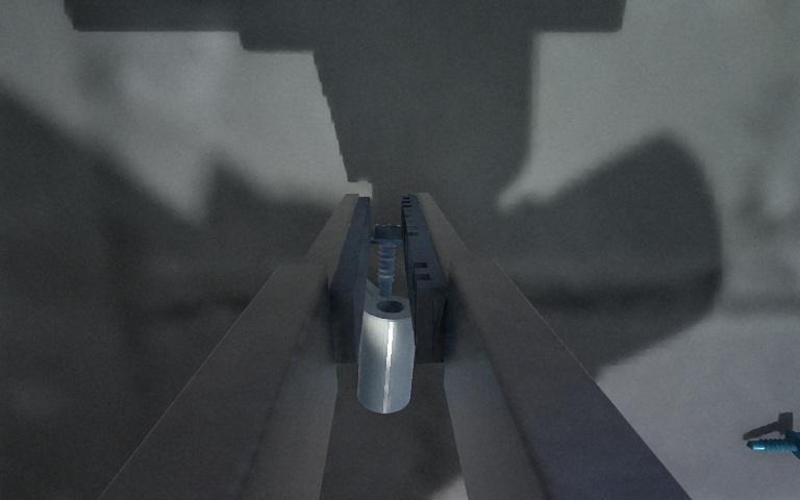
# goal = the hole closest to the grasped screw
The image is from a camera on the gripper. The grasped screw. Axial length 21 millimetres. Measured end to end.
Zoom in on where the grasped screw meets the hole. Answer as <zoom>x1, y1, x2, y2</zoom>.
<zoom>280, 170, 440, 330</zoom>
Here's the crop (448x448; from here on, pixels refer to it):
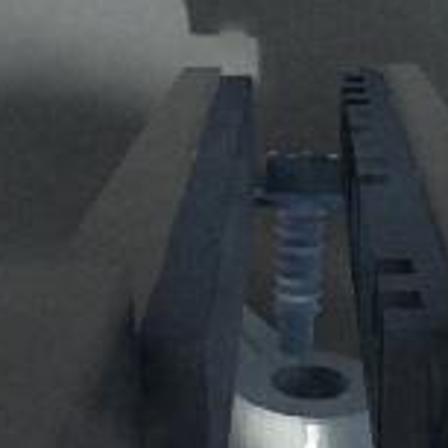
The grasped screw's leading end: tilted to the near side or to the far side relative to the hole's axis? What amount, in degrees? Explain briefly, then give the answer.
If it were straight, the grasped screw would be seen about 66° from end-on
It's seen about 74° from end-on
Its rear end leans 74 - 66 = 8° to the far side, so its leading end points to the near side
Final answer: Near side, 8°
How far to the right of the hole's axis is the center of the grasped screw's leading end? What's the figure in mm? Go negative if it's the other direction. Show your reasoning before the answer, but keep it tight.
Leading end at (293, 363), hole at (309, 381)
Gap along the axis ≈ 0.0 mm
Pushed straight in, it lands at (293, 364)
Its miss has a component of 17.6 px left
Scale that way ≈ 10.33 px/mm
Offset = 17.6 / 10.33 = 1.7 mm
Final answer: -1.7
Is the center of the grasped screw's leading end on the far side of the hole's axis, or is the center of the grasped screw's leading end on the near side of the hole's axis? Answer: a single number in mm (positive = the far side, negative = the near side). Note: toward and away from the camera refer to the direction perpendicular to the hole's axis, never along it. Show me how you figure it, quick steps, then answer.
Leading end at (293, 363), hole at (309, 381)
Gap along the axis ≈ 0.0 mm
Pushed straight in, it lands at (293, 364)
Its miss has a component of 16.5 px to the far side
Scale that way ≈ 4.36 px/mm
Offset = 16.5 / 4.36 = 3.8 mm
Final answer: 3.8
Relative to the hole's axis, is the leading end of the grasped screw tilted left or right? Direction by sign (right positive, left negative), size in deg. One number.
1
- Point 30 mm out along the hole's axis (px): (333, 68)
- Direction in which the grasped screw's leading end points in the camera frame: [-0.06, 0.99, 0.13]
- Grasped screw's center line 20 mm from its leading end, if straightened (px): (307, 167)
